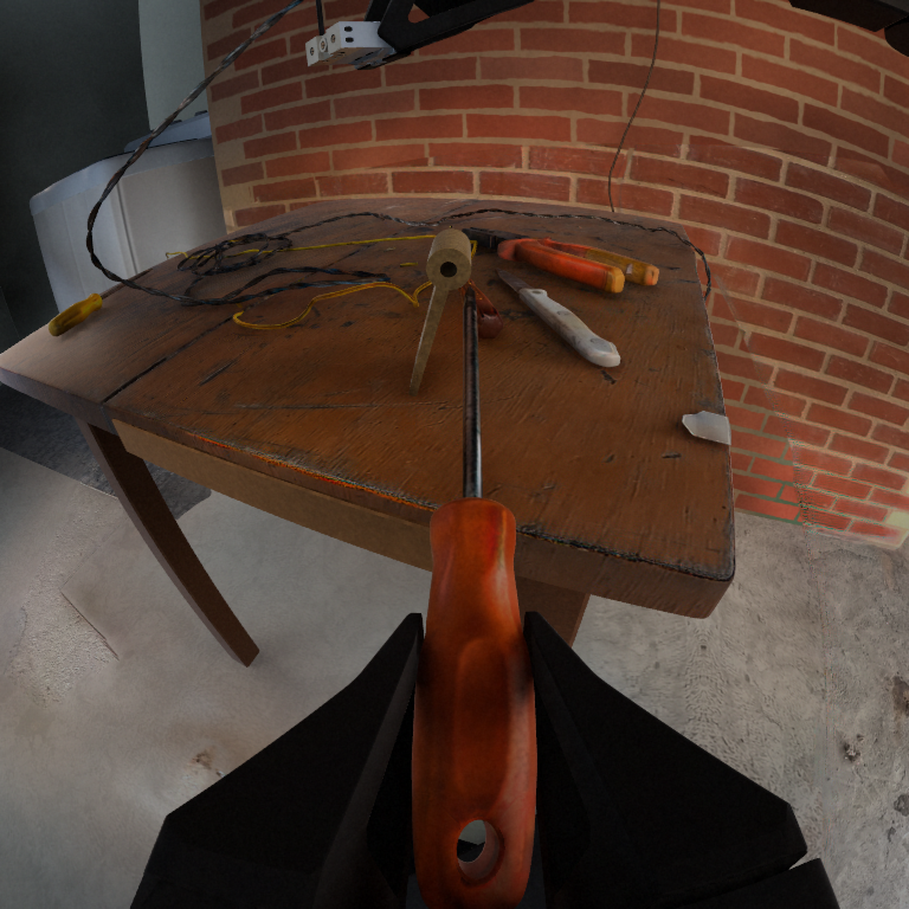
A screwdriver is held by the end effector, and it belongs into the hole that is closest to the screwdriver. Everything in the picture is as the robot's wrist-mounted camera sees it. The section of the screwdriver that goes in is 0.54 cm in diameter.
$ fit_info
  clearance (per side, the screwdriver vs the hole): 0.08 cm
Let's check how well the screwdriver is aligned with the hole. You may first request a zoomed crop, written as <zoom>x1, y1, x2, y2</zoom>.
<zoom>410, 210, 530, 330</zoom>
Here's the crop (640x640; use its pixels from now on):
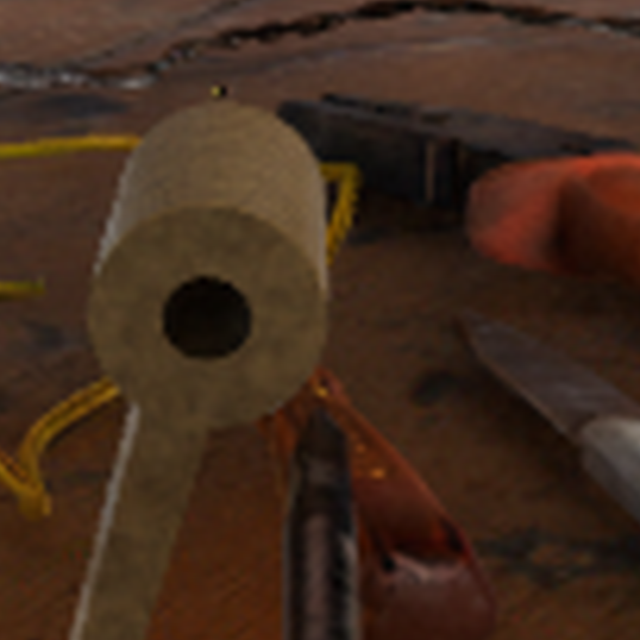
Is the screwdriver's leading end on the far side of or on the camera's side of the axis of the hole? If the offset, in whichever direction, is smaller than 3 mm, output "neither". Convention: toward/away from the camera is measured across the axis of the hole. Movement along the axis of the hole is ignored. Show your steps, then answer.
Leading end at (317, 411), hole at (206, 318)
Gap along the axis ≈ 3.8 mm
Pushed straight in, it lands at (317, 396)
Its miss has a component of 71.8 px away from the camera
Scale that way ≈ 11.92 px/mm
Offset = 71.8 / 11.92 = 6.0 mm
=> Far side
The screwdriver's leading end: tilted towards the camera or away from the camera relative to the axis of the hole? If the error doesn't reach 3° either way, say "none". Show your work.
If it were straight, the screwdriver would be seen about 19° from end-on
It's seen about 32° from end-on
Its tail end leans 32 - 19 = 13° away from the camera, so its leading end points towards the camera
=> Towards
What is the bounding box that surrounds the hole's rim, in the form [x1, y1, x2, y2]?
[161, 276, 252, 360]
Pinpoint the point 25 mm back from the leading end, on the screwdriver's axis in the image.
(322, 597)
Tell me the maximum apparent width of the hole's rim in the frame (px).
90 px
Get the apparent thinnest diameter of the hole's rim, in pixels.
84 px
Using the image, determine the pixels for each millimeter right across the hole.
12.9
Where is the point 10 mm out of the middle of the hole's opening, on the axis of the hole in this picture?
(202, 356)
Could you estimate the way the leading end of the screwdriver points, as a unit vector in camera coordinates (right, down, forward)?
[0.01, -0.79, 0.61]
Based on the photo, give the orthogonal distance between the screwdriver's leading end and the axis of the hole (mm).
10.8 mm
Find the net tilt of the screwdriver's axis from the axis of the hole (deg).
13°
